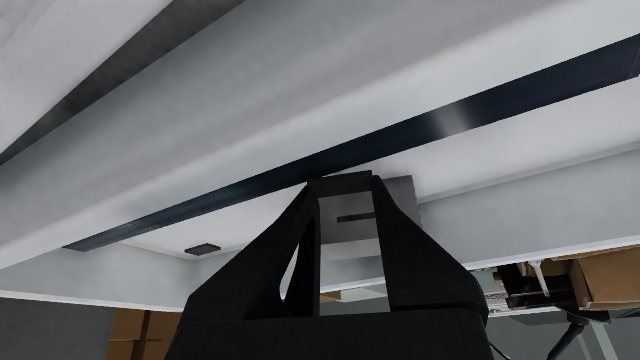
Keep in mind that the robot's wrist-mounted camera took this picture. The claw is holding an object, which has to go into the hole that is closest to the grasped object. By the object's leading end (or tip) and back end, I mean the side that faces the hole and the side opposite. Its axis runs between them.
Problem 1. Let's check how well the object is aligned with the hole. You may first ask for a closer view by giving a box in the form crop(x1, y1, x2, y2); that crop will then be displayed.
crop(300, 110, 440, 250)
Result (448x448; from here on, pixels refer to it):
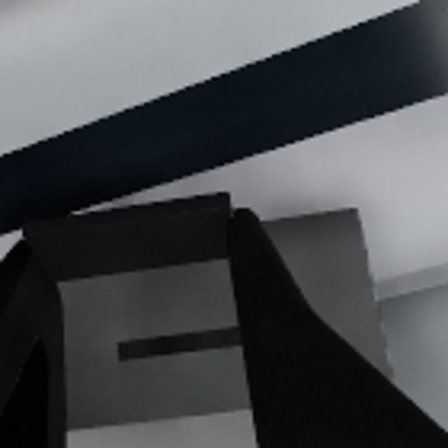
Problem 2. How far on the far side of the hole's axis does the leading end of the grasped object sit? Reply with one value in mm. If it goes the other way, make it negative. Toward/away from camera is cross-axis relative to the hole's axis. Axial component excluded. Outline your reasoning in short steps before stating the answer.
Leading end at (143, 262), hole at (200, 340)
Gap along the axis ≈ 31.7 mm
Pushed straight in, it lands at (169, 341)
Its miss has a component of 8.1 px away from the camera
Scale that way ≈ 5.48 px/mm
Offset = 8.1 / 5.48 = 1.5 mm
Answer: 1.5
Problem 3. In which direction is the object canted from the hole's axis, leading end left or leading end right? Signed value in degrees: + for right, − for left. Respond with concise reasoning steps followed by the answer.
Leading end at (143, 262)
10 mm back along its center line: (131, 231)
If it were straight, that would be at (132, 231)
The difference has a component of 1.5 px left
At about 7.33 px/mm, that's 1.5 / 7.33 = 0.2 mm
Its back end leans asin(0.2 / 10) = 1° that way, so its leading end points right
Answer: 1
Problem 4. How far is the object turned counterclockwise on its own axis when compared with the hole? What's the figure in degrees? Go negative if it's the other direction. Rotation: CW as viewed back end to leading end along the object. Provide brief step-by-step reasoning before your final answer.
Across its leading end, its midline runs from (49, 276) to (240, 249)
Matched to the hole, that would run from (49, 277) to (239, 248)
So it's rolled about 1° clockwise
Answer: -1
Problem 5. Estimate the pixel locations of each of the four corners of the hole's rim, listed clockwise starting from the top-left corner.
(116, 342), (285, 320), (288, 339), (118, 361)
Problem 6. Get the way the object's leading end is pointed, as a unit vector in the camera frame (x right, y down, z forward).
[0.23, 0.46, 0.86]
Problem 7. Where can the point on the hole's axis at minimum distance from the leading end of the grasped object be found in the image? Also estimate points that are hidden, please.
(179, 261)
